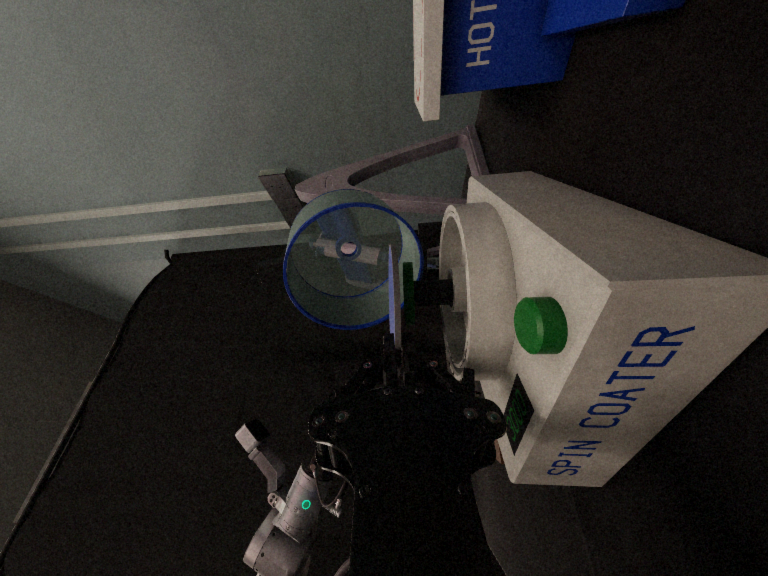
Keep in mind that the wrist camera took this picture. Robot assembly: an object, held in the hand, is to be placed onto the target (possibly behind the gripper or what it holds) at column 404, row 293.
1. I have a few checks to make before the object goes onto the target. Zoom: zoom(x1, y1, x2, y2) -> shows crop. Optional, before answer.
zoom(290, 210, 490, 410)
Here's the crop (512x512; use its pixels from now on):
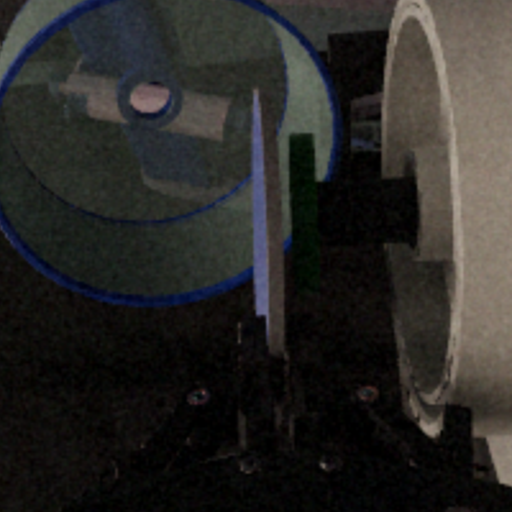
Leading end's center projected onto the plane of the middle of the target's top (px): (294, 252)
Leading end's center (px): (270, 253)
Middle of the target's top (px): (292, 214)
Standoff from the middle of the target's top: 7.8 mm
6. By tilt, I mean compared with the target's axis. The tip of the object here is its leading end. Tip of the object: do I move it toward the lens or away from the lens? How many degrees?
Toward the lens, 7°
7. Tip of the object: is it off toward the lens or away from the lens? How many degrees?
Away from the lens, 7°
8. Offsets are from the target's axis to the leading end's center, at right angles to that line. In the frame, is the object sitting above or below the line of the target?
Below
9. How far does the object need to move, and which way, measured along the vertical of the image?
12.7 mm toward the top
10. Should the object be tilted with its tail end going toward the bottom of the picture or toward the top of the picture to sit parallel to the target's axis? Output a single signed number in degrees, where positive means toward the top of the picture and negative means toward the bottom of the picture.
-1
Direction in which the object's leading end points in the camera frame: [1.00, -0.03, 0.01]
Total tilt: 7°
